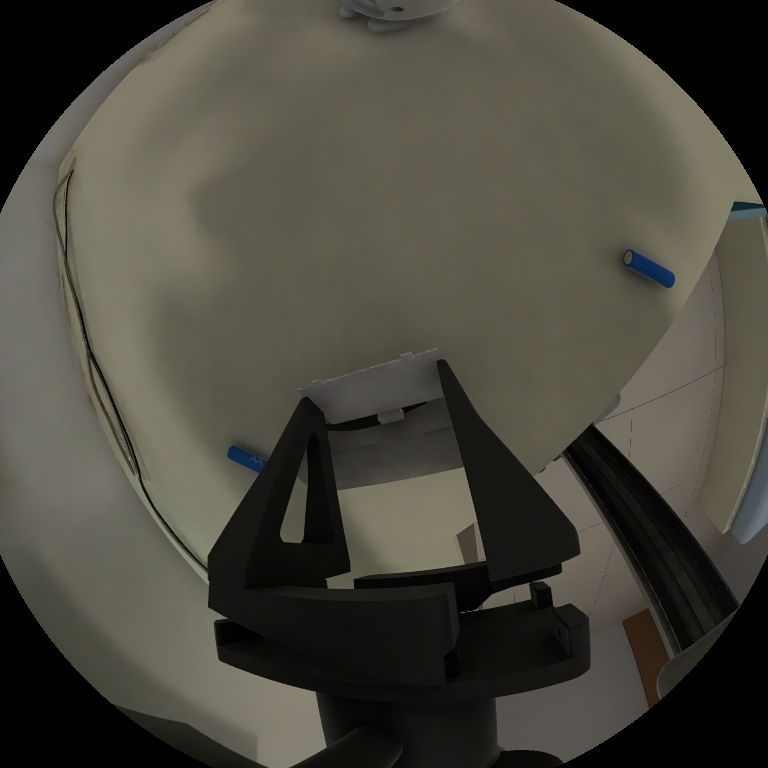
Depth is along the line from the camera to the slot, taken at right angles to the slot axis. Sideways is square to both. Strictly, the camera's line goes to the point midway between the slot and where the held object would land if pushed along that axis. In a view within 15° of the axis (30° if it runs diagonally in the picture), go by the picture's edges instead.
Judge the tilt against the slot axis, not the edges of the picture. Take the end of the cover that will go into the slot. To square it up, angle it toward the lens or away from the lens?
Toward the lens
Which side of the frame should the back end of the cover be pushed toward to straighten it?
Right
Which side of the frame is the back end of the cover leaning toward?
Left
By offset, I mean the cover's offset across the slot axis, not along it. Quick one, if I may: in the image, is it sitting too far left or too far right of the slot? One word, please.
right
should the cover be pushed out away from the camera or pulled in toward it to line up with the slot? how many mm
pushed out away from the camera, 12.3 mm
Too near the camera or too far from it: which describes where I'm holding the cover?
Too near the camera.
